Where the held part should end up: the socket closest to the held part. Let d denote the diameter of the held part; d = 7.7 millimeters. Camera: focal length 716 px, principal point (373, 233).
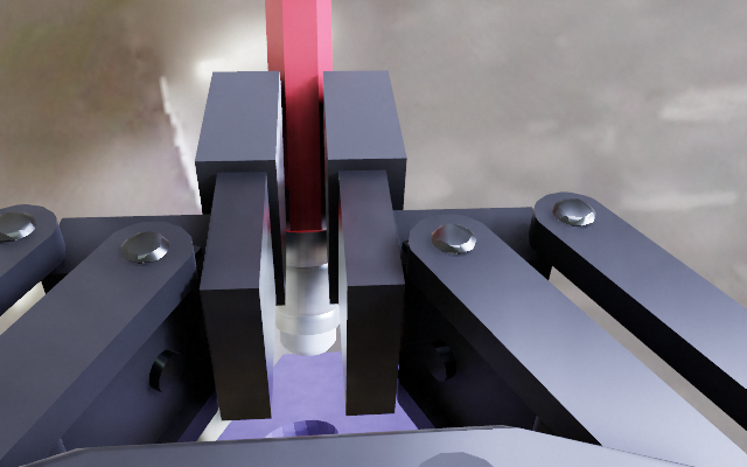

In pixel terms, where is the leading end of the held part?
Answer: (308, 346)

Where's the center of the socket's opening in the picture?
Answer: (298, 442)

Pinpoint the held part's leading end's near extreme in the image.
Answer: (311, 358)

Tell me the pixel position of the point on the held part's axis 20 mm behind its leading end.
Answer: (303, 185)

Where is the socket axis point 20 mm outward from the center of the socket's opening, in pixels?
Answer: (266, 294)

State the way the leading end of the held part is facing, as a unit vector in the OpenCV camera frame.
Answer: [0.00, 0.96, 0.28]

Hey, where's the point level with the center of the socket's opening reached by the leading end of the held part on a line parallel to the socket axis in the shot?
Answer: (326, 435)

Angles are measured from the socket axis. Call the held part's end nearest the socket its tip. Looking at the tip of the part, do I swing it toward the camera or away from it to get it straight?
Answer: Toward

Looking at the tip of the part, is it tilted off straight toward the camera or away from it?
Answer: Away

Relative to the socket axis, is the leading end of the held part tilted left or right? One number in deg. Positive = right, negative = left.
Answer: -9

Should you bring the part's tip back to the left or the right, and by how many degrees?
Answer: The right, 9°
